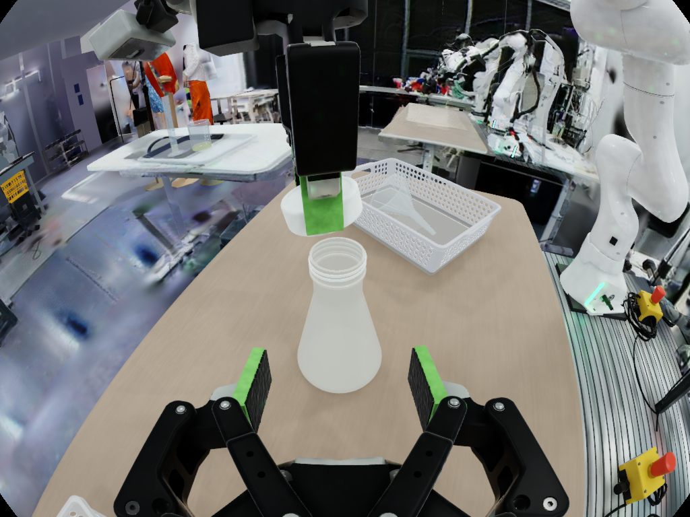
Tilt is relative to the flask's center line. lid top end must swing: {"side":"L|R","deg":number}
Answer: {"side":"R","deg":12}

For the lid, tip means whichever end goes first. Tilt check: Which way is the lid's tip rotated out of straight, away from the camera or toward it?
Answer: The tip is rotated 2° toward the camera.

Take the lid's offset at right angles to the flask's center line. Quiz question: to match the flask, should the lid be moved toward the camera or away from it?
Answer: Away from it

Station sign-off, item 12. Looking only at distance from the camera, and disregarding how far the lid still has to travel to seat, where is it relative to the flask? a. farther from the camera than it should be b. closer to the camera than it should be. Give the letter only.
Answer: b

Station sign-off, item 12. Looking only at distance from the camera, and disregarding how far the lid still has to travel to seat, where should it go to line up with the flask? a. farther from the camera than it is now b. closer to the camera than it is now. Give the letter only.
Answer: a

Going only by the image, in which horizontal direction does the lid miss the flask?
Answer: Leftward
